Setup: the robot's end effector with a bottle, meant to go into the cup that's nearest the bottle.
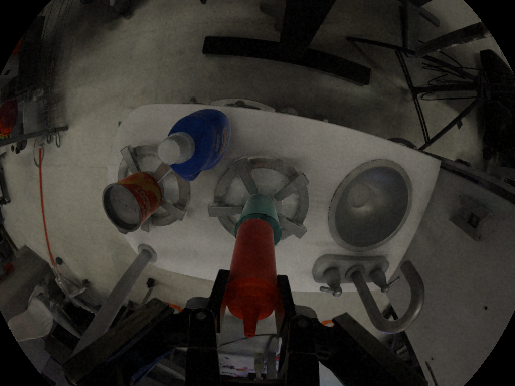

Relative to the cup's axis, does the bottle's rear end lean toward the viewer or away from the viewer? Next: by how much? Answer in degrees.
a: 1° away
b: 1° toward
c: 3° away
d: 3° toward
d

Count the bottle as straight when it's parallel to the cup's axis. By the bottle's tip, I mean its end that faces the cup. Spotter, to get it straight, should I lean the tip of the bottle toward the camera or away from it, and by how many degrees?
Toward the camera, 3°

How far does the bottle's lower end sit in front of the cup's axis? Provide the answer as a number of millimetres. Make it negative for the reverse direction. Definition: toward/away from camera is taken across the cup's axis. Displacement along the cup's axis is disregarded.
5.4

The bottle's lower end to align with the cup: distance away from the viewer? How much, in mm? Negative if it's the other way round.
5.4

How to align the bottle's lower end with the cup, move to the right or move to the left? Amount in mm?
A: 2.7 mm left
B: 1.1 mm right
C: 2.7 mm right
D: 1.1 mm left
C

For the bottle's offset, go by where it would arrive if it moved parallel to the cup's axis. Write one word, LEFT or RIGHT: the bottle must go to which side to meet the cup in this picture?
RIGHT

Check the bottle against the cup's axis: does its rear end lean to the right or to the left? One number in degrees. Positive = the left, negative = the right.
-1
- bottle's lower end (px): (255, 233)
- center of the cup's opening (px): (257, 234)
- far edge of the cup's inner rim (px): (256, 251)
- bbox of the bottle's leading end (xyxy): [237, 218, 272, 248]
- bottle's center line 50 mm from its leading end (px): (253, 266)
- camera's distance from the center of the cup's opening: 20.4 cm
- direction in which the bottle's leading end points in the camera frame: [0.02, -0.31, 0.95]
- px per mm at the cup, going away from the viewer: 0.8
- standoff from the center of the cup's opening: 8.5 mm
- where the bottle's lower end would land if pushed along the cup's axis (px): (255, 229)
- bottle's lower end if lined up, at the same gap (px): (257, 238)
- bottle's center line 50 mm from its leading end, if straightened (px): (252, 268)
